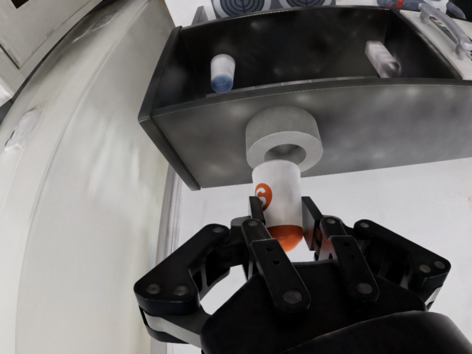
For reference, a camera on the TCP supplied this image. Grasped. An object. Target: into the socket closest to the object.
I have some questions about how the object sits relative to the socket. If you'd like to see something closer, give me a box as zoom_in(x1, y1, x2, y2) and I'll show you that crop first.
zoom_in(160, 60, 360, 260)
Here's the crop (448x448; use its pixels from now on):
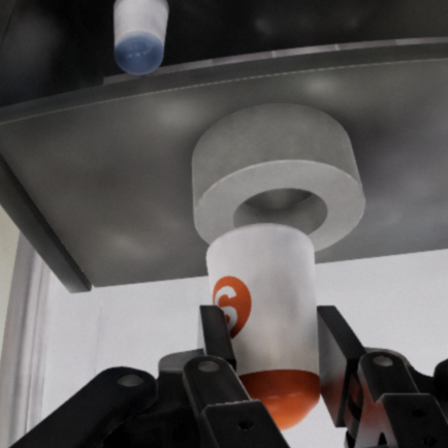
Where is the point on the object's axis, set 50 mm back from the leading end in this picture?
[272, 397]
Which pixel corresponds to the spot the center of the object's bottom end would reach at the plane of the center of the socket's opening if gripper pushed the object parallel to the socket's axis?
[253, 193]
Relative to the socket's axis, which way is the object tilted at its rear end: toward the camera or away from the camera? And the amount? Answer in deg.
Away, 1.1°
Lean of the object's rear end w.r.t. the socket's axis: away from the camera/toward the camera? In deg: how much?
Away, 1.1°
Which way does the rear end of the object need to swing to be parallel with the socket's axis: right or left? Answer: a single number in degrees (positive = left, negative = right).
-0.1
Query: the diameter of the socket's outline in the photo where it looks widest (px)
95 px
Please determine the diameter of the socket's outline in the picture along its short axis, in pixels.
54 px
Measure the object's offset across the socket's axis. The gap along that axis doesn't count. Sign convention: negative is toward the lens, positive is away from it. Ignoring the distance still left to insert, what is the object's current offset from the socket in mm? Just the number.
-17
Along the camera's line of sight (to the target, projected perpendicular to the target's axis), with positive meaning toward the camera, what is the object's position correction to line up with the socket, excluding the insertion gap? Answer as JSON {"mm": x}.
{"mm": -17}
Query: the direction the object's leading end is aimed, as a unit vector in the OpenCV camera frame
[-0.01, -0.88, 0.48]
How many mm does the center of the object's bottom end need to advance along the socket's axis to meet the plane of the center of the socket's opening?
24 mm
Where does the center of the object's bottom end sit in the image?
[259, 250]
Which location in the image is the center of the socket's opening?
[280, 217]
